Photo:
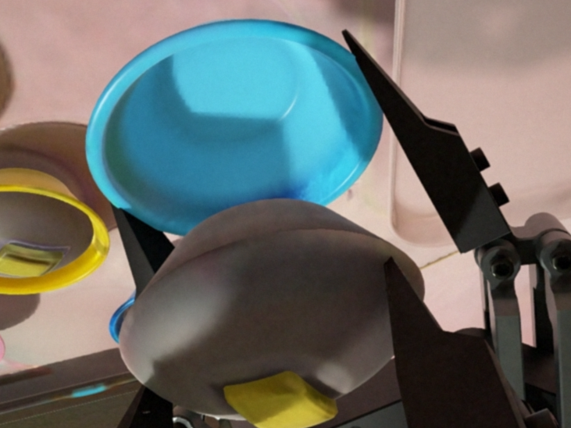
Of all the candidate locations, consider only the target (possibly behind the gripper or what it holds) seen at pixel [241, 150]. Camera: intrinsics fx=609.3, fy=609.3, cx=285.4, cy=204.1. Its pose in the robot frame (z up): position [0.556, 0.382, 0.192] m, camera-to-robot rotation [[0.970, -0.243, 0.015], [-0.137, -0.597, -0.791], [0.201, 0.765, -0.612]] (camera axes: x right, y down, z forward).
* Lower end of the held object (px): (262, 257)
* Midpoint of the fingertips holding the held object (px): (272, 320)
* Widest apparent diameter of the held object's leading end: 187 px
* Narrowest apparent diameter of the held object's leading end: 111 px
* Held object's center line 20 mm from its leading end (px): (280, 335)
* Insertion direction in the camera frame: [-0.20, -0.76, 0.61]
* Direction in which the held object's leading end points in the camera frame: [-0.20, -0.74, 0.64]
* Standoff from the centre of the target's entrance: 3.38 cm
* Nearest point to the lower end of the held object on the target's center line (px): (265, 257)
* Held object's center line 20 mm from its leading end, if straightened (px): (280, 337)
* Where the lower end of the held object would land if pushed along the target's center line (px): (239, 150)
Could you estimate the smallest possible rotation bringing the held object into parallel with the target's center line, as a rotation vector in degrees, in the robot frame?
[2, 0, 0]
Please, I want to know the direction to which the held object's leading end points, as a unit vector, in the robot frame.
[-0.01, -0.04, -1.00]
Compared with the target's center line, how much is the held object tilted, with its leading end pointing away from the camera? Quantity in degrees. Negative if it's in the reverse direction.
2.4
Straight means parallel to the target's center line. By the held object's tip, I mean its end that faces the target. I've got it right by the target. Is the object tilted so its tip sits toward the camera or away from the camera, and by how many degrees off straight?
Tip away from the camera, 2.4°
